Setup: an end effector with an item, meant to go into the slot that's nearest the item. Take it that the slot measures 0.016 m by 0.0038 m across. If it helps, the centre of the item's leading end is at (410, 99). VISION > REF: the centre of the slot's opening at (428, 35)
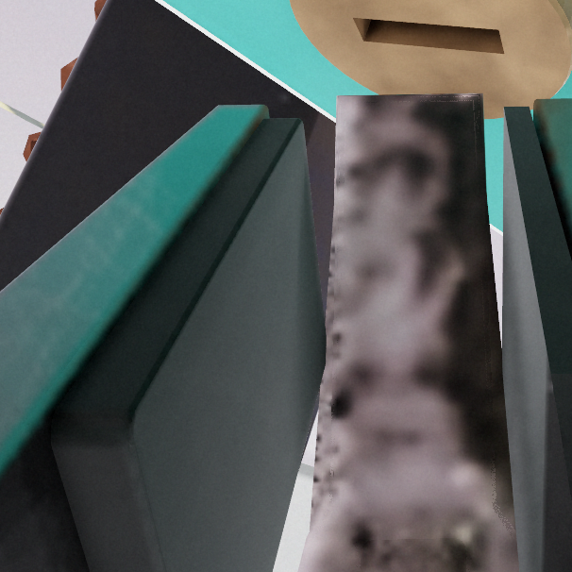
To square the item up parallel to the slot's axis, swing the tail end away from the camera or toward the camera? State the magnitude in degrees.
Toward, 1 degree
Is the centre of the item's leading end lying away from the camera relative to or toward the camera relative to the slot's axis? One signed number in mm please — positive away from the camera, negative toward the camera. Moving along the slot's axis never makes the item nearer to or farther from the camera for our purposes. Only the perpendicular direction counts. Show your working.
Leading end at (410, 99), slot at (428, 35)
Gap along the axis ≈ 8.1 mm
Pushed straight in, it lands at (431, 34)
Its miss has a component of 2.1 px toward the camera
Scale that way ≈ 5.68 px/mm
Offset = 2.1 / 5.68 = 0.4 mm
Answer: -0.4
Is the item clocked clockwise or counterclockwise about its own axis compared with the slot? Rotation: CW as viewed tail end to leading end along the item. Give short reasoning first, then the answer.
Across its leading end, its midline runs from (337, 101) to (482, 98)
Matched to the slot, that would run from (341, 108) to (481, 90)
So it's rolled about 13° clockwise
Answer: Clockwise
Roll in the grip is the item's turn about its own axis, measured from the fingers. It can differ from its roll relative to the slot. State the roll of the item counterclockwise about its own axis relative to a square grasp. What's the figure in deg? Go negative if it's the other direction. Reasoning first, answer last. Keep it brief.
Across its leading end, its midline runs from (337, 101) to (482, 98)
Square in the fingers, that would run from (338, 101) to (482, 98)
So it's rolled about 1° clockwise
Answer: -1
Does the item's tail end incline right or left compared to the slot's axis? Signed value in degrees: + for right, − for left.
17
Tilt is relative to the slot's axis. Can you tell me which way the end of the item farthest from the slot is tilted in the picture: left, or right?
Right
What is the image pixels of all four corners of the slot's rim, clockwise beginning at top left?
(352, 17), (498, 29), (504, 54), (363, 41)
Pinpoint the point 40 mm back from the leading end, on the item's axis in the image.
(413, 509)
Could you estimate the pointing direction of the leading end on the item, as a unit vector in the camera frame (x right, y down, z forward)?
[-0.02, -0.96, 0.27]
